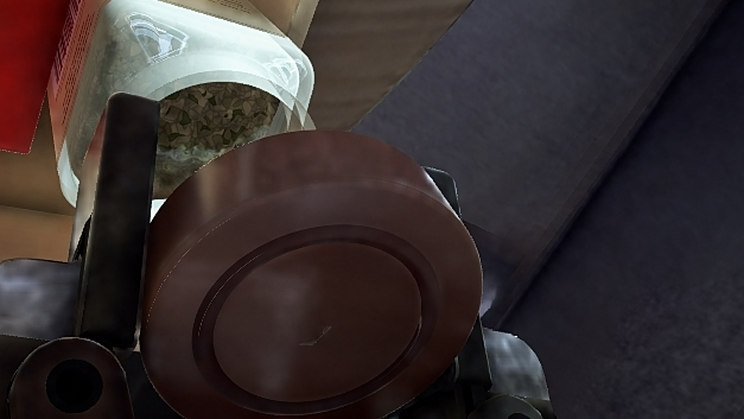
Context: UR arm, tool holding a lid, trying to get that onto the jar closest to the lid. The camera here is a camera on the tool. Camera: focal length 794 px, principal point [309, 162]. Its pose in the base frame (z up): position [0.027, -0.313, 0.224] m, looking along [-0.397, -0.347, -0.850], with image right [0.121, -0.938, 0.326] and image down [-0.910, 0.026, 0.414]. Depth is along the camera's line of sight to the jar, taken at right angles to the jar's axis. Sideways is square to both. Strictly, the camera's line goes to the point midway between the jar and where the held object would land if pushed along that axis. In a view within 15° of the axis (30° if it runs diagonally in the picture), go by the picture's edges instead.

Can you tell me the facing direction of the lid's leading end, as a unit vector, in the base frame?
[0.12, -0.09, -0.99]

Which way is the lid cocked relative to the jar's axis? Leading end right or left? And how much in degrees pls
right, 7.8 deg

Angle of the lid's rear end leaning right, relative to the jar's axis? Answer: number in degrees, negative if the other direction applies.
-7.8

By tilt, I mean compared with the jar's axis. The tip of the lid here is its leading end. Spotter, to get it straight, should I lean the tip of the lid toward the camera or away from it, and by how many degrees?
Away from the camera, 3.5°

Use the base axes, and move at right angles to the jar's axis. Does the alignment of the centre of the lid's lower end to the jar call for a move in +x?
no

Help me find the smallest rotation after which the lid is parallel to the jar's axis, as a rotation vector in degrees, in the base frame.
[5, 7, 0]

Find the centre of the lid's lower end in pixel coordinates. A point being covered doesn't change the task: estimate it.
[298, 266]

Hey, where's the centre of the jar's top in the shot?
[215, 178]

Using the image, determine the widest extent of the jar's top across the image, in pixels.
228 px

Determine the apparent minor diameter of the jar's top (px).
199 px

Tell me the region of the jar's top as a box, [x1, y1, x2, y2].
[99, 70, 321, 276]

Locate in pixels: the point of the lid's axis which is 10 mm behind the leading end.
[315, 315]

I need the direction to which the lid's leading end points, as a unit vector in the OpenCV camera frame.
[-0.23, -0.52, 0.82]

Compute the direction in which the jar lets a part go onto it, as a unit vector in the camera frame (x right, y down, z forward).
[-0.33, -0.41, 0.85]

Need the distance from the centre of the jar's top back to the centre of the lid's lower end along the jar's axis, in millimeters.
30.3 mm

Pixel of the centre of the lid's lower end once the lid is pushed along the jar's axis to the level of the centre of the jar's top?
[242, 173]
